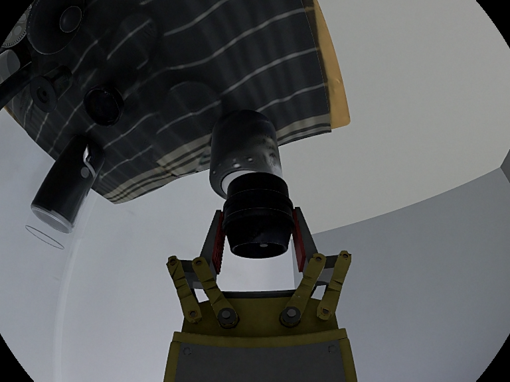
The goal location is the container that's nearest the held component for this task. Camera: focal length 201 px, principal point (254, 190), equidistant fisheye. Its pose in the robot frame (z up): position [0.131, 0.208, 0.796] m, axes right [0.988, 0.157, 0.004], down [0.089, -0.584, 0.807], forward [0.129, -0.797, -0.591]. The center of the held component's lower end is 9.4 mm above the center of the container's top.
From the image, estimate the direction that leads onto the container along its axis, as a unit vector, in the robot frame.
[0.00, 0.00, -1.00]
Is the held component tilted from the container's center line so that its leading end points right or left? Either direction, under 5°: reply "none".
none
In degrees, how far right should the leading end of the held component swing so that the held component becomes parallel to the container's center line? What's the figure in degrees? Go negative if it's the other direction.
1
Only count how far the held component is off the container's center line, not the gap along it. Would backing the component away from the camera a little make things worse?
No
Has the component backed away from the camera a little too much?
No
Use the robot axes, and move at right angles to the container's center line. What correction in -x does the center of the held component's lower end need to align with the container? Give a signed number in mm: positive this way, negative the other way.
11
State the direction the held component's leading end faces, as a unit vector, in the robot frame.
[-0.01, 0.02, -1.00]
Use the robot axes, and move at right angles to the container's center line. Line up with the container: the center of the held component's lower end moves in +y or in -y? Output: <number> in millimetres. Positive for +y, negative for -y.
-7
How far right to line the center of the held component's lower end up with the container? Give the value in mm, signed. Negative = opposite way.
-12
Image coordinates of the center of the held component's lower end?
(257, 191)
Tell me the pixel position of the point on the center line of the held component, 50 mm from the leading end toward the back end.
(258, 239)
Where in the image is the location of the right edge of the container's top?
(278, 187)
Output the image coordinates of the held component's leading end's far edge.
(256, 206)
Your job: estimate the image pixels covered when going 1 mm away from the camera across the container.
0.6
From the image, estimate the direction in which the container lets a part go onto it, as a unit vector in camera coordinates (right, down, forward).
[0.00, -0.81, 0.59]
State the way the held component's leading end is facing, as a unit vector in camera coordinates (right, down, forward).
[-0.01, -0.82, 0.57]
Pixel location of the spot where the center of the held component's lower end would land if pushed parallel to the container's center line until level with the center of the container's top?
(257, 183)
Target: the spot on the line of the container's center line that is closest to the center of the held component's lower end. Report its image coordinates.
(245, 194)
